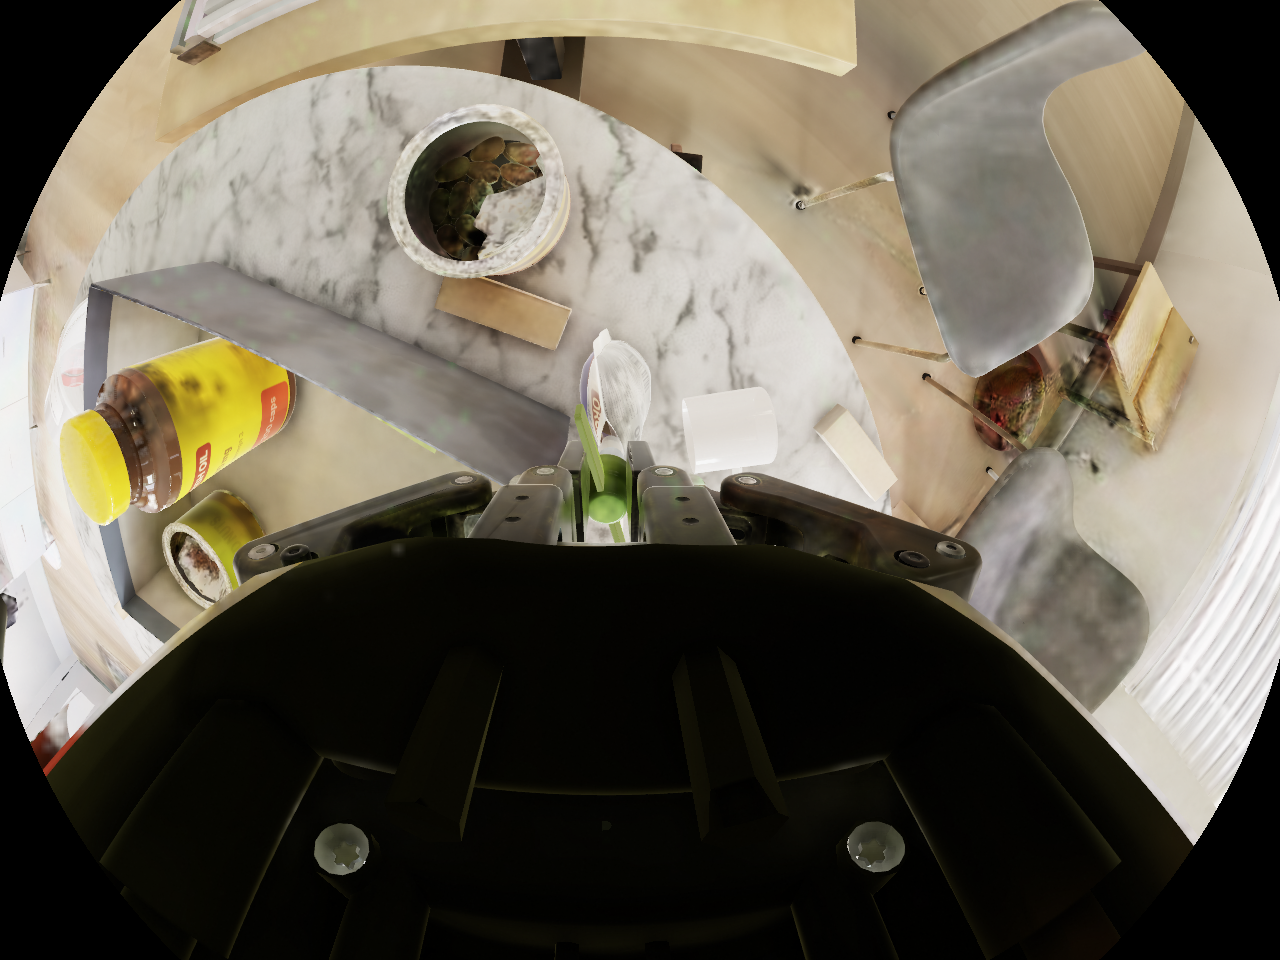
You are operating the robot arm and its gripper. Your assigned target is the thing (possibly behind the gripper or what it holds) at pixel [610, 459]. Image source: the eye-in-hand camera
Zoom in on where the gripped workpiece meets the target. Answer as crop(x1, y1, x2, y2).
crop(560, 420, 660, 520)
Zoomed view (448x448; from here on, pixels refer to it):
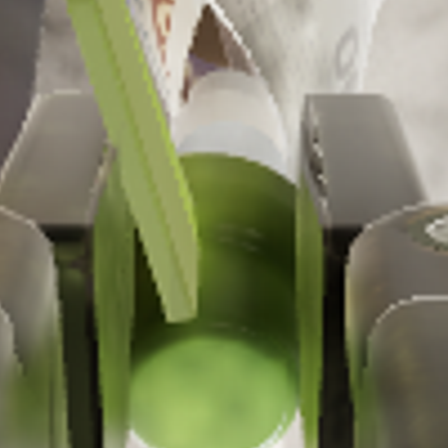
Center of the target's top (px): (227, 177)
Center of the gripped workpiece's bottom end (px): (208, 234)
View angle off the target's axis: 23°
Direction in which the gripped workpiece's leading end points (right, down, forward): [-0.04, -0.58, 0.82]
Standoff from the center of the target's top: 11 mm
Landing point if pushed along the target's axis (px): (207, 180)
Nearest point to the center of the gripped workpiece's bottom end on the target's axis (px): (229, 231)
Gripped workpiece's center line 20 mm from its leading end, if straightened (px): (210, 354)

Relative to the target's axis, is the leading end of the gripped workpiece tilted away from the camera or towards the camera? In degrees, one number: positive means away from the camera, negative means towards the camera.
-10

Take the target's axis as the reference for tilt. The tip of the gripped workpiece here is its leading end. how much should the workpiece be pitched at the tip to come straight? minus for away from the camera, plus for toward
-10°
